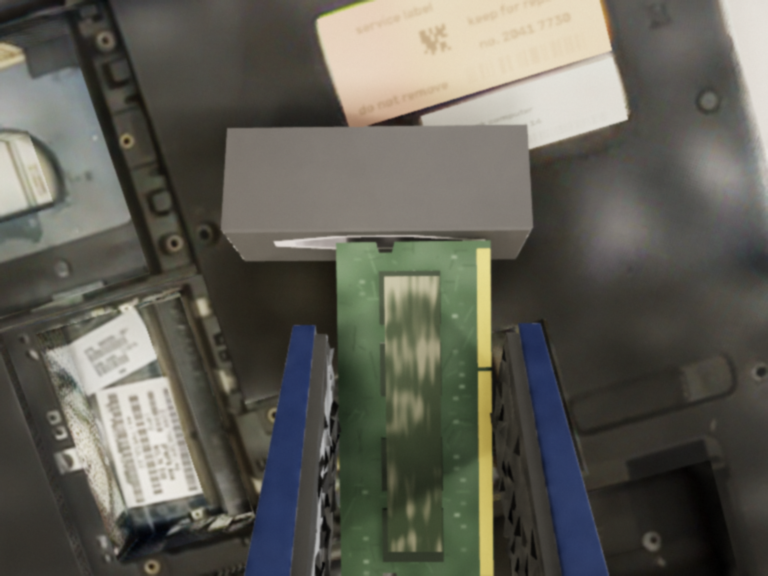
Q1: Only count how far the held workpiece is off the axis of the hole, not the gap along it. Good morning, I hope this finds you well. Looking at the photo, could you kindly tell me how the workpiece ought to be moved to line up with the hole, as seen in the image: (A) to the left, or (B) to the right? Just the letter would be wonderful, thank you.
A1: A
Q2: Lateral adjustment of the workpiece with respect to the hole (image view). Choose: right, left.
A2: Left
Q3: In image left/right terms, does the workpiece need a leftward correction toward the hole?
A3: Yes
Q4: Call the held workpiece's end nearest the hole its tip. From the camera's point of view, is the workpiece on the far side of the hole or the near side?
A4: The near side
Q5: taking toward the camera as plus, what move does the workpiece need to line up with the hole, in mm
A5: -3.5 mm
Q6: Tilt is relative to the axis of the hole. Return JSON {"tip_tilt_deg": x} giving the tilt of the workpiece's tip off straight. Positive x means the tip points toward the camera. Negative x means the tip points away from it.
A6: {"tip_tilt_deg": 16}
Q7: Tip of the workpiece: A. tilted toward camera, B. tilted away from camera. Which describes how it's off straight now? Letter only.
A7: A
